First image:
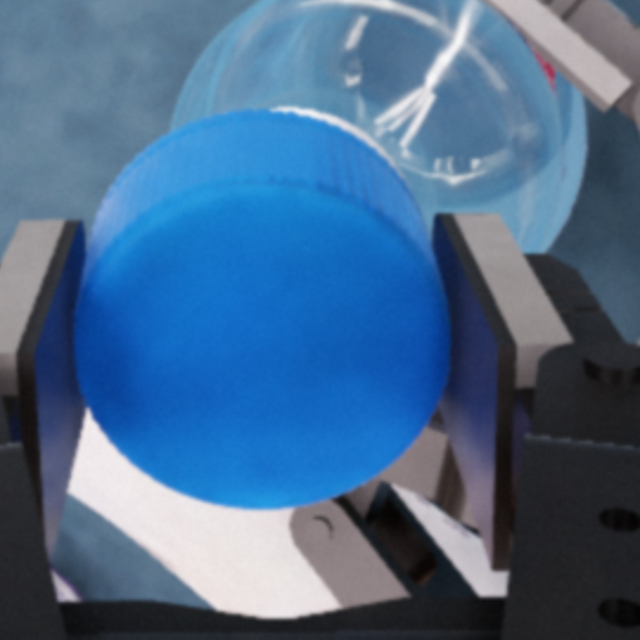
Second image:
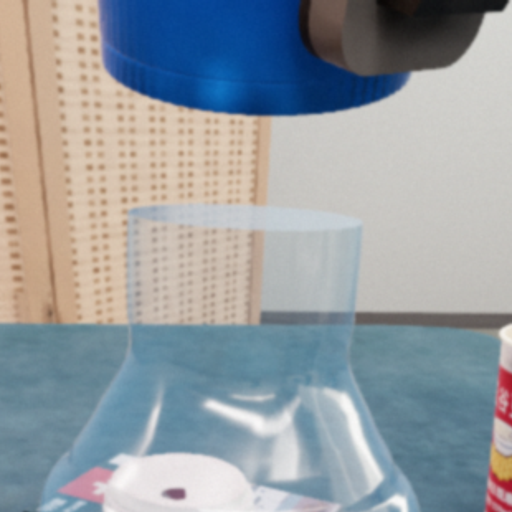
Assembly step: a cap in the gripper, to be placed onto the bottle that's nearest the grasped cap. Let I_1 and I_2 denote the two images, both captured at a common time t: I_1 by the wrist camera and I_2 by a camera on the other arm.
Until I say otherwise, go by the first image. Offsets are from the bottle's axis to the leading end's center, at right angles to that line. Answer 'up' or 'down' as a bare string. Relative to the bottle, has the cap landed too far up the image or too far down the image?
up

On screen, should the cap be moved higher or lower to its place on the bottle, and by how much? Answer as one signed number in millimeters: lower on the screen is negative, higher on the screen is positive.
-0.6 mm

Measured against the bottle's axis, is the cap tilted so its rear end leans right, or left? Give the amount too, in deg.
14 deg right

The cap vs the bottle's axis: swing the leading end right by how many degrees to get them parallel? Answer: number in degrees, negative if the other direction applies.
+14

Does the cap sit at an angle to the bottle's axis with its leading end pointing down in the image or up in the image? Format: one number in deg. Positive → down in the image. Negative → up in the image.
-12
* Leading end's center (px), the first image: (258, 267)
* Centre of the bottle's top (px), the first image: (292, 234)
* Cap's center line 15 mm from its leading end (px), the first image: (261, 332)
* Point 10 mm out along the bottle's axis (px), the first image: (275, 253)
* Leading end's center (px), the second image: (256, 60)
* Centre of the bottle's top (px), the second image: (245, 214)
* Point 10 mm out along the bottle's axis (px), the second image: (249, 136)
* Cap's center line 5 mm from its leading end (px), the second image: (259, 17)
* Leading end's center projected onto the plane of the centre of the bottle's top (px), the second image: (248, 214)
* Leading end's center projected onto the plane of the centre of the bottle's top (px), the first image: (293, 229)
